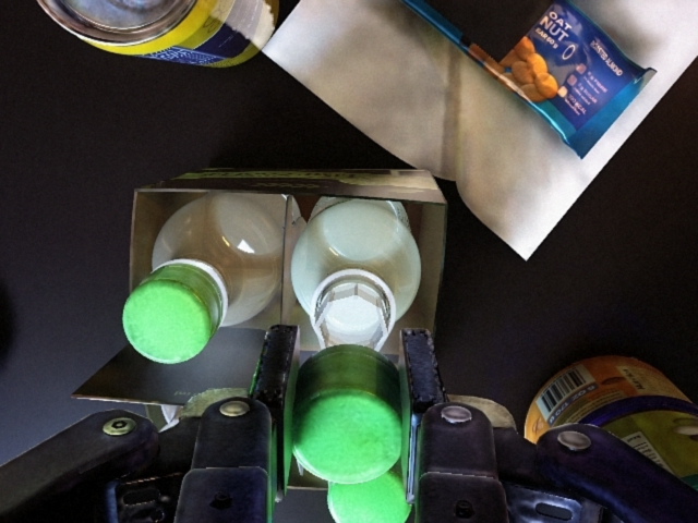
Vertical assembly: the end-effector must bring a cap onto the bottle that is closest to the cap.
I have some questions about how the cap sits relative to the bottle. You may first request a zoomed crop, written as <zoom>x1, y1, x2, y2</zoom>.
<zoom>220, 260, 430, 470</zoom>
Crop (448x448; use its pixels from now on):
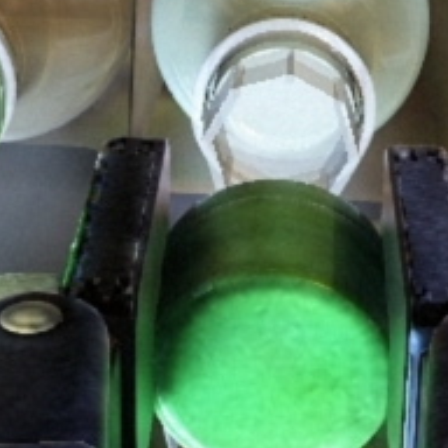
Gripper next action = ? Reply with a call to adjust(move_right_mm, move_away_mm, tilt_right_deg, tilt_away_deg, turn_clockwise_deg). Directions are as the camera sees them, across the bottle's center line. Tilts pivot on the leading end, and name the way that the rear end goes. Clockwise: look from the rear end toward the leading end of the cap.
adjust(-0.4, -2.6, -1, -9, 0)
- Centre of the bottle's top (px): (280, 150)
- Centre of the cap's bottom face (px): (274, 283)
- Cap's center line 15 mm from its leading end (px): (271, 365)
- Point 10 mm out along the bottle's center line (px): (278, 176)
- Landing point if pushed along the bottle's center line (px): (282, 169)
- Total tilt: 9 degrees
